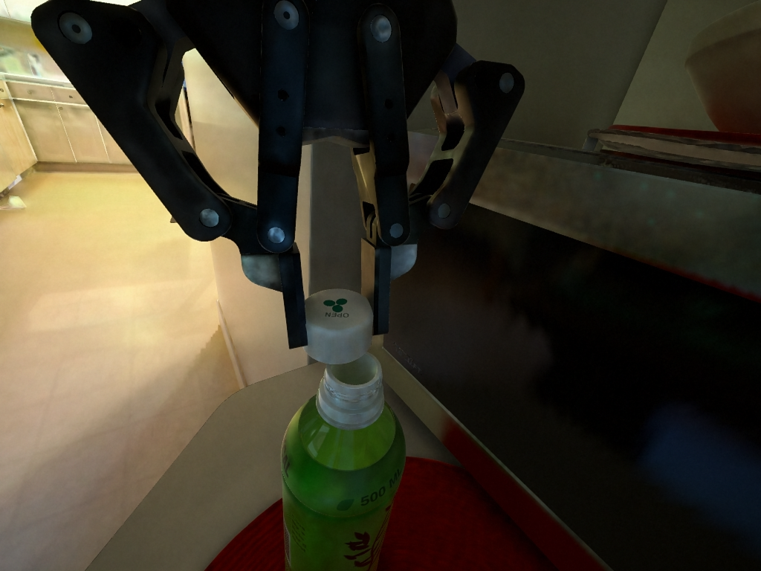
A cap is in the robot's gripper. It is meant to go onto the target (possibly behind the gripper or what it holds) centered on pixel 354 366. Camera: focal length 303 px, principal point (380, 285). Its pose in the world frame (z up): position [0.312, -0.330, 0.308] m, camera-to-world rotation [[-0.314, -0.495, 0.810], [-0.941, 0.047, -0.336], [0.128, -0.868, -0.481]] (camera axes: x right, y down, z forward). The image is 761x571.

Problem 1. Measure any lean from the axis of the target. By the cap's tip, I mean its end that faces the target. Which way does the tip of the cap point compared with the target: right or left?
Right
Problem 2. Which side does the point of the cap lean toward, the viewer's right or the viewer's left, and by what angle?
The viewer's right, 3°
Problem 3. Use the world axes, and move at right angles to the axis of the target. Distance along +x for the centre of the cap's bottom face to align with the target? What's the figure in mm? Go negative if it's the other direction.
-5.1
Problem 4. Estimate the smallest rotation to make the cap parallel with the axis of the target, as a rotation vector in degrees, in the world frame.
[4, 2, 0]
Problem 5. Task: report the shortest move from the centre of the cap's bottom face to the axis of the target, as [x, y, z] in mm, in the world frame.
[-5.1, -7.5, 0.0]
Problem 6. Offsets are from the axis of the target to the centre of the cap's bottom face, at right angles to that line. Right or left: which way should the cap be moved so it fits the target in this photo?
right
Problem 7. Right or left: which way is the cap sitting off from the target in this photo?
left
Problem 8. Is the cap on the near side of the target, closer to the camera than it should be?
No
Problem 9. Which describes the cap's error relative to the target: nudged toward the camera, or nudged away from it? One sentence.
It's nudged away from the camera.
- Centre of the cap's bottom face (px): (337, 339)
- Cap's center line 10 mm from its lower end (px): (337, 321)
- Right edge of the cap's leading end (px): (371, 341)
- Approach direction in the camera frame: [-0.13, 0.87, 0.48]
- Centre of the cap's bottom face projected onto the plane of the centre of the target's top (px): (335, 361)
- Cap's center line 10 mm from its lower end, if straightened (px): (338, 320)
